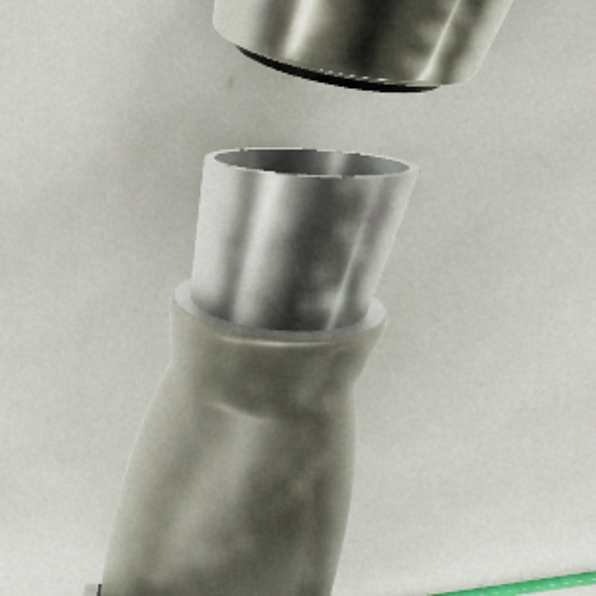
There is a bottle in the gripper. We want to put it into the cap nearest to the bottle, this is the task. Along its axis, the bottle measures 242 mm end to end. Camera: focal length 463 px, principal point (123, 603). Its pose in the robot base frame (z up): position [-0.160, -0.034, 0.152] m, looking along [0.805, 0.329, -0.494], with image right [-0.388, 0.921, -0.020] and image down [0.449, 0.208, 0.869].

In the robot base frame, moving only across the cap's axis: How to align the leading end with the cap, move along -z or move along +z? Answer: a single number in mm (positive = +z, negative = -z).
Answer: -22
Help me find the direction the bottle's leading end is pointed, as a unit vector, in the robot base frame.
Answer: [-0.91, -0.37, -0.19]
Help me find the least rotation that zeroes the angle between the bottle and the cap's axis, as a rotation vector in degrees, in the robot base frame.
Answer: [-3, 10, -4]
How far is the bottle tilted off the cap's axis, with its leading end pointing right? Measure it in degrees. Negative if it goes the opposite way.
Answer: -7
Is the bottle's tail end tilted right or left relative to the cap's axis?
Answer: Right
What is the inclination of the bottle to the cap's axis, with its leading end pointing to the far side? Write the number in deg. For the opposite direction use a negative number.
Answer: 9
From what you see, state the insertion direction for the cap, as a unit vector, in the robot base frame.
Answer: [-0.95, -0.31, -0.01]
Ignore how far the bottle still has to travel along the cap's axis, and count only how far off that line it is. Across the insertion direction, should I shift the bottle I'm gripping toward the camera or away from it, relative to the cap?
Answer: I should shift it away from the camera.
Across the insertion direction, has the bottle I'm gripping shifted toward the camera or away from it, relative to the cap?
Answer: It has shifted toward the camera.
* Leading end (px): (308, 160)
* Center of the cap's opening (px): (337, 58)
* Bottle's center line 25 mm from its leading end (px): (268, 336)
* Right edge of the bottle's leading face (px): (419, 167)
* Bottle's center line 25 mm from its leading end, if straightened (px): (255, 325)
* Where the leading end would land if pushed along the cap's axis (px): (329, 94)
